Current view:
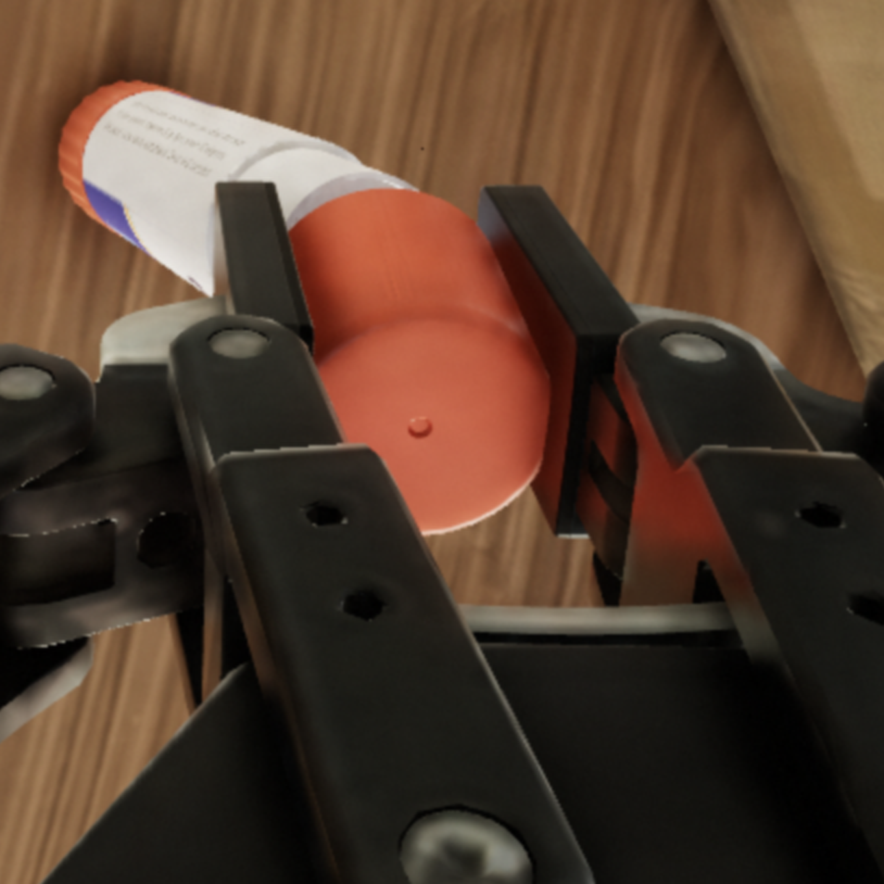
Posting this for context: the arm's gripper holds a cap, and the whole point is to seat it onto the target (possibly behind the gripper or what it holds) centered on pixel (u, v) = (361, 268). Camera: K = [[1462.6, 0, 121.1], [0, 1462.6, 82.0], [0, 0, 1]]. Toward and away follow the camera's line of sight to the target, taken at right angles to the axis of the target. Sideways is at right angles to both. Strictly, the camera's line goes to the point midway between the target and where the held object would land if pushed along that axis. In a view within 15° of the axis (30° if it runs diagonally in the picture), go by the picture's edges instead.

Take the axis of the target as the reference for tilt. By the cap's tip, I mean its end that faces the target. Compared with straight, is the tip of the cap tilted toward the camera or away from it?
The tip is tilted 8° away from the camera.
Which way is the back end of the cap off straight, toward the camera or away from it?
Toward the camera, by 8°.
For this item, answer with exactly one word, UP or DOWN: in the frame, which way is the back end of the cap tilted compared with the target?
DOWN
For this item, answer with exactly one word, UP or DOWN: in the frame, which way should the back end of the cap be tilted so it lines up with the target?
UP
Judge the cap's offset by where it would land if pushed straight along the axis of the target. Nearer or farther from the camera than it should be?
nearer
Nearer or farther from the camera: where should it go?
farther
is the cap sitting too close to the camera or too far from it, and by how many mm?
too close to the camera, 0.9 mm
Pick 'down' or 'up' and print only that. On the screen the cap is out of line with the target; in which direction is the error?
down
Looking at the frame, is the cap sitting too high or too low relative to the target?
Too low
